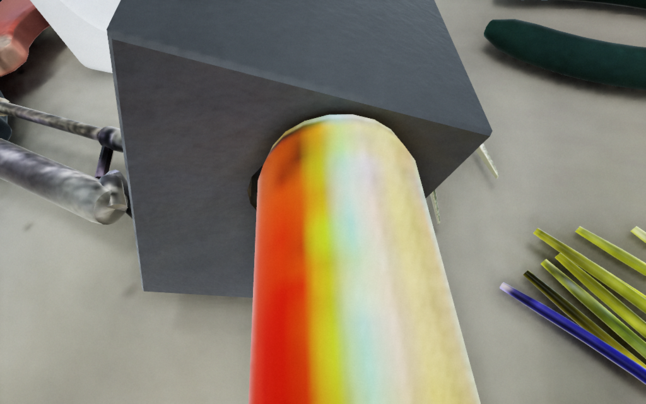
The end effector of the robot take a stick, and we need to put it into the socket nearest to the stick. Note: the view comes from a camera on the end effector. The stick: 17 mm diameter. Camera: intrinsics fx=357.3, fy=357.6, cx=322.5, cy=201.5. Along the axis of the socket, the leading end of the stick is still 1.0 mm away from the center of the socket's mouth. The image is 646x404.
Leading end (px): (335, 164)
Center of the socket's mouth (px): (319, 195)
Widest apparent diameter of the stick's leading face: 143 px
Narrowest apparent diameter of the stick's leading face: 92 px
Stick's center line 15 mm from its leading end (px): (349, 292)
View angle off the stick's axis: 51°
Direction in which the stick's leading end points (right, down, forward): [-0.07, -0.83, 0.55]

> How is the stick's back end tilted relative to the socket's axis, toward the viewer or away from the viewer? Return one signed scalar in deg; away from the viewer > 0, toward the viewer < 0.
0

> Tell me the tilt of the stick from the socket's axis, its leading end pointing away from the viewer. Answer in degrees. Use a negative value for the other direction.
0

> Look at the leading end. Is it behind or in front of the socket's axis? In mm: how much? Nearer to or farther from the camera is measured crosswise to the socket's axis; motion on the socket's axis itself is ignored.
In front, 7.2 mm

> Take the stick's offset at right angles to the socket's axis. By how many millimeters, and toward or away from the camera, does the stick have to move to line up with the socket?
7.2 mm away from the camera.
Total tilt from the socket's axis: 1°
